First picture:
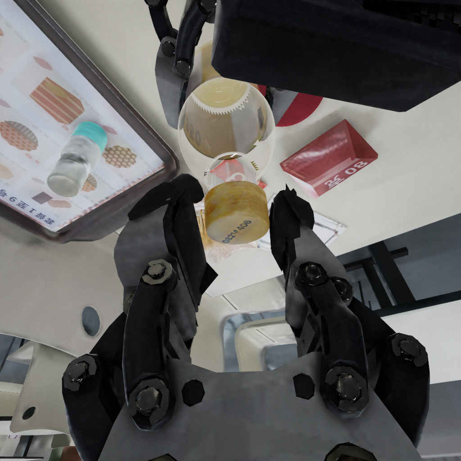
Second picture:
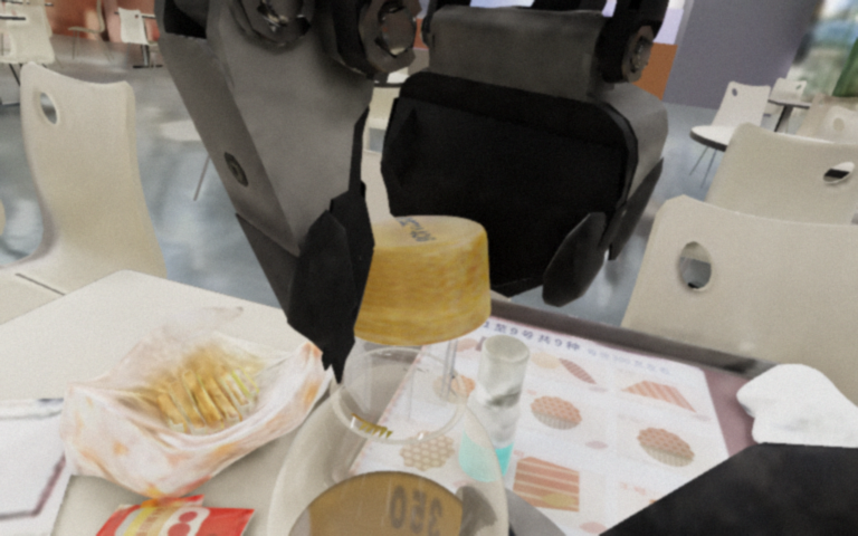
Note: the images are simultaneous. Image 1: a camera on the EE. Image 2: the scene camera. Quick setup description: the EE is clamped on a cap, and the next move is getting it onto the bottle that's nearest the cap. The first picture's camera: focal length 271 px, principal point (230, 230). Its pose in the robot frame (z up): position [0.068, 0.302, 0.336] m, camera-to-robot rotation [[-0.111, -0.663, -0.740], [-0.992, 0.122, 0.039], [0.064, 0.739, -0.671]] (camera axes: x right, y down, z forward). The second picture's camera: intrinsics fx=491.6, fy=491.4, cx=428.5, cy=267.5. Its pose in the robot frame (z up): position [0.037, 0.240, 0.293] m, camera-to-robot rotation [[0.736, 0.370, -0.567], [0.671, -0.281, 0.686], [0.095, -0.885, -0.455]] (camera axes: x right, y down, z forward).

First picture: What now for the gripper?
Tilt the cap's rear end 13 degrees toward the viewer, pivoting on its leading end. Move the cap 3 mm away from the viewer. Then slide it straight on.
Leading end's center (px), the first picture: (235, 199)
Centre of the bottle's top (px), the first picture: (234, 196)
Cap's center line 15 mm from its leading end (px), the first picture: (237, 227)
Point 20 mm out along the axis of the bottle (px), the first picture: (238, 226)
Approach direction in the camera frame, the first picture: [-0.06, -0.74, 0.67]
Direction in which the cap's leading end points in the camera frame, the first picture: [-0.06, -0.87, 0.48]
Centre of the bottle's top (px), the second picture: (403, 331)
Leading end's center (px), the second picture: (416, 313)
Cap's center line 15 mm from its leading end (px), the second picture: (411, 240)
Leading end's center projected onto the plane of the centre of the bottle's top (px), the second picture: (414, 338)
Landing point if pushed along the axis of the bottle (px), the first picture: (234, 191)
